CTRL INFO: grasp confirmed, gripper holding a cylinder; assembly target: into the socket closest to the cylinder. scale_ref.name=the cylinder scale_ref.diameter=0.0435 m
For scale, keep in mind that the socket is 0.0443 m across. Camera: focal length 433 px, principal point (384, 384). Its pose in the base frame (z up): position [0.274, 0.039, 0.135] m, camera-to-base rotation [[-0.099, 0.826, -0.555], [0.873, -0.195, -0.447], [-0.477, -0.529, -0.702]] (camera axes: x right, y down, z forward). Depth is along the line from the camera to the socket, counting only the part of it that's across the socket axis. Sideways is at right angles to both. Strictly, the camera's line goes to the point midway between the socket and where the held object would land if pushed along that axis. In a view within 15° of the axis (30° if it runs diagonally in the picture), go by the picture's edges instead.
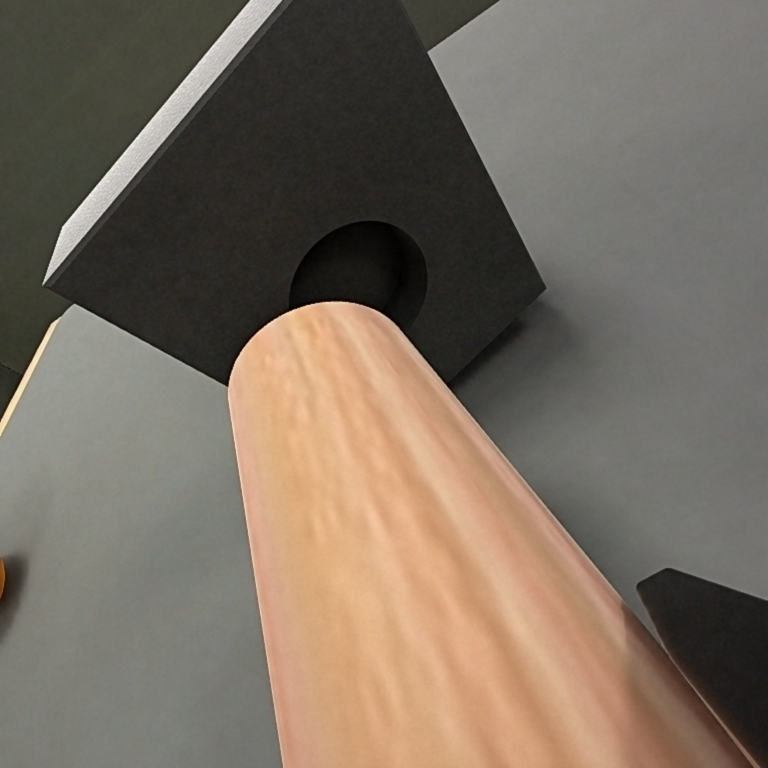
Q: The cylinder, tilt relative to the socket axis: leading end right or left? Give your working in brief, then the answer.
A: Leading end at (326, 387)
50 mm back along its center line: (413, 578)
If it were straight, that would be at (434, 573)
The difference has a component of 17.6 px left
At about 6.69 px/mm, that's 17.6 / 6.69 = 2.6 mm
Its rear end leans asin(2.6 / 50) = 3° that way, so its leading end points right
Final answer: right

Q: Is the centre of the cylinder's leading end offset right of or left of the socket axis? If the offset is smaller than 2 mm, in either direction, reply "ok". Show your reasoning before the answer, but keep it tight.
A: Leading end at (326, 387), socket at (362, 297)
Gap along the axis ≈ 31.4 mm
Pushed straight in, it lands at (290, 324)
Its miss has a component of 74.3 px left
Scale that way ≈ 3.43 px/mm
Offset = 74.3 / 3.43 = 21.7 mm
Final answer: left

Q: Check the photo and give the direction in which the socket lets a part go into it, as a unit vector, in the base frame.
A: [-0.82, -0.58, 0.00]

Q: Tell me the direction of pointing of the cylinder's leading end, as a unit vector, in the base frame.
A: [-0.84, -0.54, -0.06]

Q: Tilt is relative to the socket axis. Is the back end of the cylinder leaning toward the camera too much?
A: Yes

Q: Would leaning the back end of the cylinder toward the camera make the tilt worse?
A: Yes

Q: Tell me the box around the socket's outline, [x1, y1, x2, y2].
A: [288, 220, 427, 360]

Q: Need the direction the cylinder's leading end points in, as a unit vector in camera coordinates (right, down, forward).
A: [-0.36, -0.56, 0.75]

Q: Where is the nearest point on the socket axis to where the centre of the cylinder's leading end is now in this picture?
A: (412, 350)

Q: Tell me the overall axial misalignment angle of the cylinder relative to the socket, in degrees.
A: 4 deg

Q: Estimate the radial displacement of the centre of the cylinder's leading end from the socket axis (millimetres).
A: 22.8 mm
